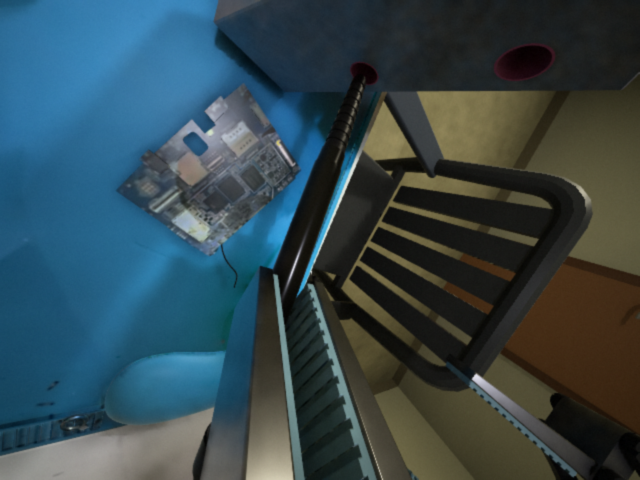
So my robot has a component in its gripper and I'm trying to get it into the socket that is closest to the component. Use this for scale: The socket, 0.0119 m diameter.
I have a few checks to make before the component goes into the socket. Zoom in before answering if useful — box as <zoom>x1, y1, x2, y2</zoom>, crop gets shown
<zoom>290, 50, 410, 170</zoom>
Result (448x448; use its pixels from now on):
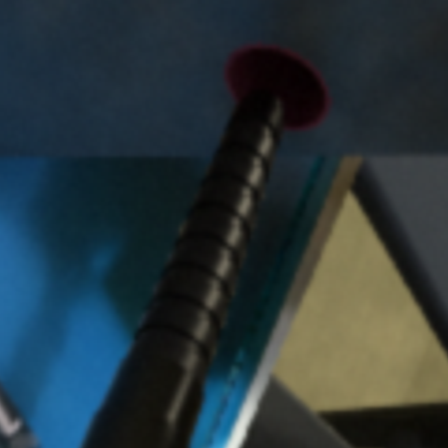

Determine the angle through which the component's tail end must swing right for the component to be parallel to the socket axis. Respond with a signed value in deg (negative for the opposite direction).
-1

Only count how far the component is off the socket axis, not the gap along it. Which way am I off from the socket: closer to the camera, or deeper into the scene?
Deeper into the scene.

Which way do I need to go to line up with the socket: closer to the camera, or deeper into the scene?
Closer to the camera.

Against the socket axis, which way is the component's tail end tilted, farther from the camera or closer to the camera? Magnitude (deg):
Closer, 15°

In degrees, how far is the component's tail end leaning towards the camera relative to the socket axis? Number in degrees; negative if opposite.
15

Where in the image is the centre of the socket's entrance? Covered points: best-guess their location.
(276, 90)

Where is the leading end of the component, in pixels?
(262, 109)

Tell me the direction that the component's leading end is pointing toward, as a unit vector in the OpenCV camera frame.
[0.34, -0.94, 0.08]

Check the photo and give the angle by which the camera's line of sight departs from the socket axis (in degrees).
59°

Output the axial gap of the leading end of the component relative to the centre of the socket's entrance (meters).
0.001 m

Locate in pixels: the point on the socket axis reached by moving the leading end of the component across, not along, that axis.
(272, 101)

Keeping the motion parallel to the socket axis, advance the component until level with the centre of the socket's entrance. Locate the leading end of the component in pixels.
(266, 98)
